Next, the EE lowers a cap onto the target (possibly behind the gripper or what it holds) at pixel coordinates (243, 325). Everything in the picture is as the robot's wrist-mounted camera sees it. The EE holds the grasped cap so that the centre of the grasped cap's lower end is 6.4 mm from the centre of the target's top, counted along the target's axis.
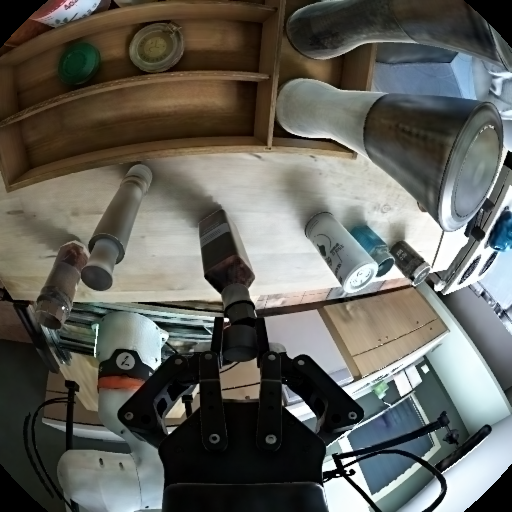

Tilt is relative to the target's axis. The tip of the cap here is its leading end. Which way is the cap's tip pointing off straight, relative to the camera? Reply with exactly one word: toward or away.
away
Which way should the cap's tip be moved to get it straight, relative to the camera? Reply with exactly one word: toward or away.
toward
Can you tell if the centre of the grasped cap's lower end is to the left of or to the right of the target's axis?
left
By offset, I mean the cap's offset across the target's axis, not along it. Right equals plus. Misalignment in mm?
-4.9 mm
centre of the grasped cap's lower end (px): [239, 334]
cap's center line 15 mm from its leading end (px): [239, 351]
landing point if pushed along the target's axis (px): [238, 327]
